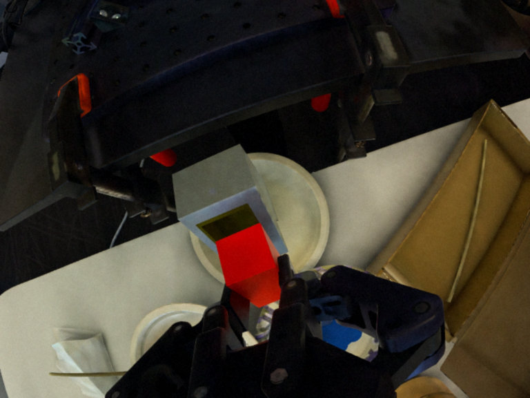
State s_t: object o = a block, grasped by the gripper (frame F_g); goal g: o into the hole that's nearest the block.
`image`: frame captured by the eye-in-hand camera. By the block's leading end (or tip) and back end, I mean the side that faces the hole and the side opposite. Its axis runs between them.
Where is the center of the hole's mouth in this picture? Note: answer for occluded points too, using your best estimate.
(239, 236)
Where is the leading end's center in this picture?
(253, 251)
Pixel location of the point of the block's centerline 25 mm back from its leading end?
(264, 285)
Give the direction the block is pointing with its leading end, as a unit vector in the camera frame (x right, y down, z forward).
[-0.30, -0.74, 0.61]
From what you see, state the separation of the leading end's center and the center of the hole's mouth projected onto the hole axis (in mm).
14.9 mm
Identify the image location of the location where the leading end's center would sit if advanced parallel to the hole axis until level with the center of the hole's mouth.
(247, 233)
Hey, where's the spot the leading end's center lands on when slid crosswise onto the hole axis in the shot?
(245, 255)
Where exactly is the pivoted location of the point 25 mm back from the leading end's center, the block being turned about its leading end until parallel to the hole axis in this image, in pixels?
(264, 285)
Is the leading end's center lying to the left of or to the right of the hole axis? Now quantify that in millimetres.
Right, 5.8 mm
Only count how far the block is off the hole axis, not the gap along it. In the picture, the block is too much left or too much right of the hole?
Too much right
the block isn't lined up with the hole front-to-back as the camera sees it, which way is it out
forward, toward the camera
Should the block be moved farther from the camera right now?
Yes
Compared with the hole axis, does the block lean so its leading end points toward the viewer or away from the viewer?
Away
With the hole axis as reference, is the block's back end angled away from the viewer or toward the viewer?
Toward
